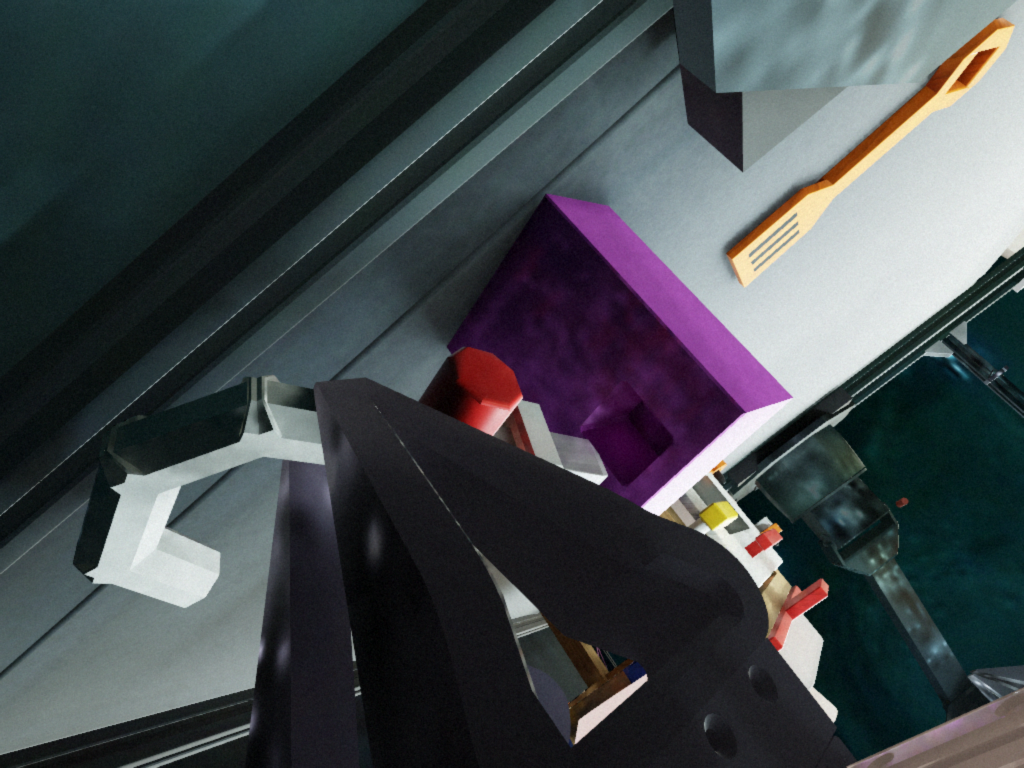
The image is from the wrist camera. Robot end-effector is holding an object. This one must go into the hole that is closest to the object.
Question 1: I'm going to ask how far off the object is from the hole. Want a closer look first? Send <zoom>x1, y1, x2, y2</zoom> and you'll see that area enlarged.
<zoom>550, 340, 800, 590</zoom>
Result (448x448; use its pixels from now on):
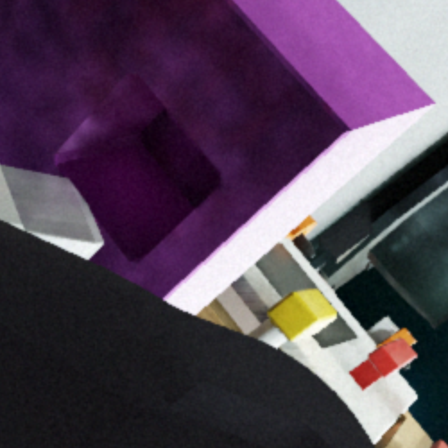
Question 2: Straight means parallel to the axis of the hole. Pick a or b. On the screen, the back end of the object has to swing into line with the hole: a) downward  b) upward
a
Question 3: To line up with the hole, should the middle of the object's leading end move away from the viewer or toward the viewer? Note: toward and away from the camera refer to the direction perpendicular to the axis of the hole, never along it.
Away
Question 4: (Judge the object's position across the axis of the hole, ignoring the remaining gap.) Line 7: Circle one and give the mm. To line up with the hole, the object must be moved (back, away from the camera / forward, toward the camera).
Back, away from the camera, 3.1 mm
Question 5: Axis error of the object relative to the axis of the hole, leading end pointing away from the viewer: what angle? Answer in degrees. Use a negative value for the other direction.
-9
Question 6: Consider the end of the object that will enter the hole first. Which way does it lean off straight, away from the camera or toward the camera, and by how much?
Toward the camera, 9°
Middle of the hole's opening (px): (133, 168)
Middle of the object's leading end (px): (82, 237)
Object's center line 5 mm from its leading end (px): (51, 232)
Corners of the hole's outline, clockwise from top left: (132, 67), (225, 179), (133, 267), (50, 158)
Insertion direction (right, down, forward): [0.67, -0.10, 0.74]
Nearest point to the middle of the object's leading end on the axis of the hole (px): (46, 193)
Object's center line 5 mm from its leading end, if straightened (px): (58, 246)
